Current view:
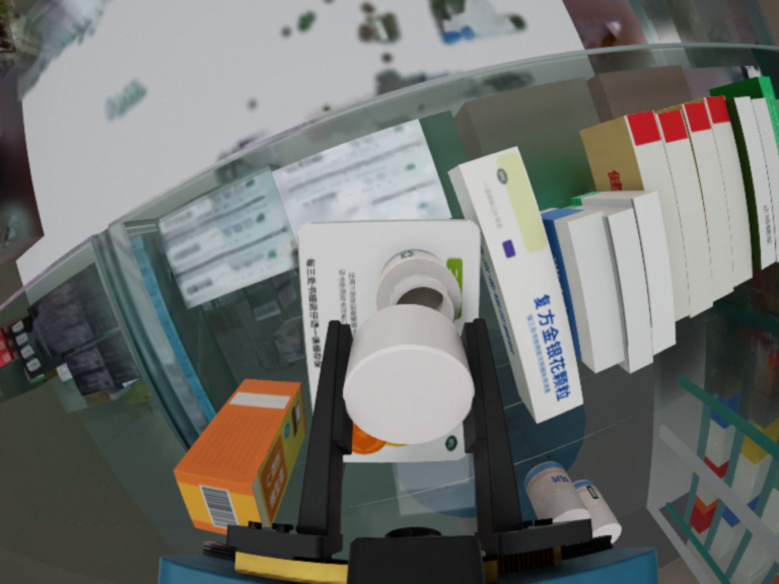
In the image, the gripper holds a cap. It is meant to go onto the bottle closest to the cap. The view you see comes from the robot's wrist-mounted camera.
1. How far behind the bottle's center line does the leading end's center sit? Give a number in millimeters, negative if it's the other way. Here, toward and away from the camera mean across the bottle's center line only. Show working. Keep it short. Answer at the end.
Leading end at (407, 353), bottle at (422, 314)
Gap along the axis ≈ 20.7 mm
Pushed straight on, it lands at (405, 334)
Its miss has a component of 16.5 px away from the viewer
Scale that way ≈ 2.31 px/mm
Offset = 16.5 / 2.31 = 7.1 mm
So: 7.1

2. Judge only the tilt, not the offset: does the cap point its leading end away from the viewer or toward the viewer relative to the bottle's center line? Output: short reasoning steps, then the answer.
Leading end at (407, 353)
20 mm back along its center line: (408, 388)
If it were straight, that would be at (409, 378)
The difference has a component of 10.7 px away from the viewer
At about 2.81 px/mm, that's 10.7 / 2.81 = 3.8 mm
Its back end leans asin(3.8 / 20) = 11° that way, so its leading end points toward the viewer
So: Toward

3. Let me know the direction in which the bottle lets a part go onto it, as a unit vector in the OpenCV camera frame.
[0.01, -0.23, 0.97]

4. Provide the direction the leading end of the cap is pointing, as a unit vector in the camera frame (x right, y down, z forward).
[0.02, -0.41, 0.91]

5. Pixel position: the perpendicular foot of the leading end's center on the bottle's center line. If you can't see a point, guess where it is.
(426, 331)
